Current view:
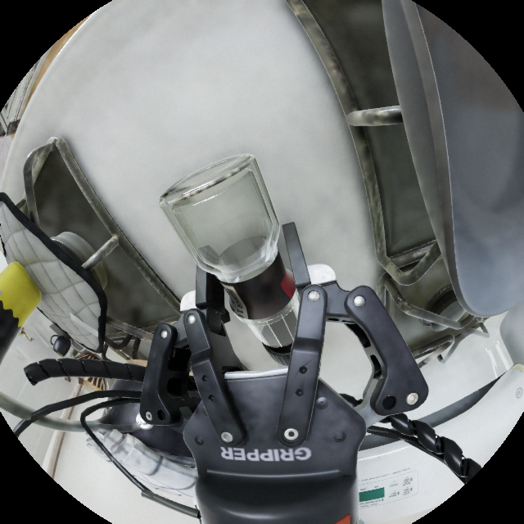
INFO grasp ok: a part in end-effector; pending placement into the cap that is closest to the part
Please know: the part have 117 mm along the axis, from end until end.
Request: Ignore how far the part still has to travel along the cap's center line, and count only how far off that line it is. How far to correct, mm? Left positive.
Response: -2.4 mm
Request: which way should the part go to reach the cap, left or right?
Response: right
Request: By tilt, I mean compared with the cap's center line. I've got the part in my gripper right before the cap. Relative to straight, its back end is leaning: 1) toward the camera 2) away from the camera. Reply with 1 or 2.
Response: 1
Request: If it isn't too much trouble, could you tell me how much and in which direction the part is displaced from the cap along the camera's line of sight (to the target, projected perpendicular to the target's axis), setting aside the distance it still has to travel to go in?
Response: 2.1 mm toward the camera
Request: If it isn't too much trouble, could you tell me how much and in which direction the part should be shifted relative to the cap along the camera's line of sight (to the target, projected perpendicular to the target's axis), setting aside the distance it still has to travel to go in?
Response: 2.1 mm away from the camera
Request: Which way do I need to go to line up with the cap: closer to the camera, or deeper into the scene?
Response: Deeper into the scene.
